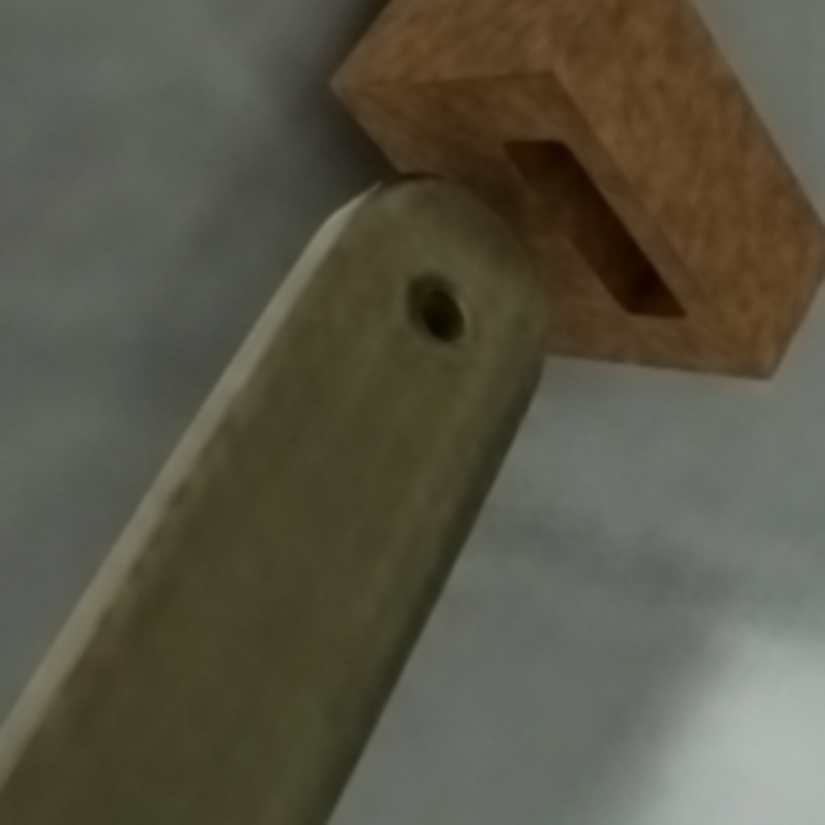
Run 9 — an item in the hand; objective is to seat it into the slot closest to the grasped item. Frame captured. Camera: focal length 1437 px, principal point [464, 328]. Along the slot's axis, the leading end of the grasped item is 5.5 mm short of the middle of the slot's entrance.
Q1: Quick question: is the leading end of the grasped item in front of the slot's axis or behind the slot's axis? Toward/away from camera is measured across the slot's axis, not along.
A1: behind

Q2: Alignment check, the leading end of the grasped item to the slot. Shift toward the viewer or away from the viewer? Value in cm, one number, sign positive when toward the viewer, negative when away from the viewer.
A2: 0.40

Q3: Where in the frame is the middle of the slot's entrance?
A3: [596, 233]

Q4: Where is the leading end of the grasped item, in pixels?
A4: [476, 226]

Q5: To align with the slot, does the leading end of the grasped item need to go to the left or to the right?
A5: right

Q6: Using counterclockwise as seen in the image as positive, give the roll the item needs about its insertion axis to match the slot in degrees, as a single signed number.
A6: -16

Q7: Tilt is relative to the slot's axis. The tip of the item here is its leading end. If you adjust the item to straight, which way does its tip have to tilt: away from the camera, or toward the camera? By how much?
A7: Toward the camera, 20 degrees

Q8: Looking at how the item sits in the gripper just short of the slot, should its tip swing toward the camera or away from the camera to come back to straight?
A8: Its tip should swing 20° toward the camera.

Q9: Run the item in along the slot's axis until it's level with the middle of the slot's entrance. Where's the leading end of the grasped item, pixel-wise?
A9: [499, 190]

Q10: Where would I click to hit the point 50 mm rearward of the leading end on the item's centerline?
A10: [291, 554]

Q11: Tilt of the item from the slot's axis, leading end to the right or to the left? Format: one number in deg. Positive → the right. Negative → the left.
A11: -4

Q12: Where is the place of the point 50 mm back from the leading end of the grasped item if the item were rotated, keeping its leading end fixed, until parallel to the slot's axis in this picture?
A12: [232, 593]
